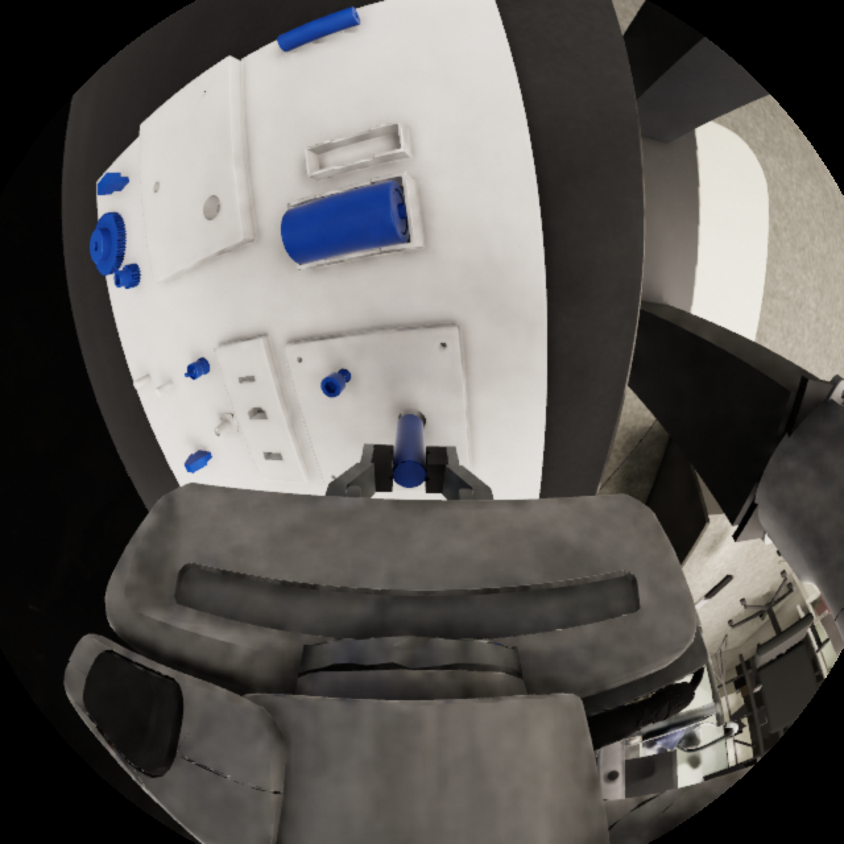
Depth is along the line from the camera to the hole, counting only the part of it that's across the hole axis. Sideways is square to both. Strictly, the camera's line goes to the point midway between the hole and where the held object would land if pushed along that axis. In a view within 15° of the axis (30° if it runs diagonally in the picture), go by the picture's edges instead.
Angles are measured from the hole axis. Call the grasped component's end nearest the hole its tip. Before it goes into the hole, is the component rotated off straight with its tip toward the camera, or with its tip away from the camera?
It's rotated with its tip away from the camera.

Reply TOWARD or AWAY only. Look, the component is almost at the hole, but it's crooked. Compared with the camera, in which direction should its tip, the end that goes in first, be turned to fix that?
TOWARD

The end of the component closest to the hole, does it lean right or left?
It leans left.

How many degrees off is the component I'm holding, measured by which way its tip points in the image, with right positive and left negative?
-11.3°

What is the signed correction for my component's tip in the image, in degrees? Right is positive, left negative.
11.3°
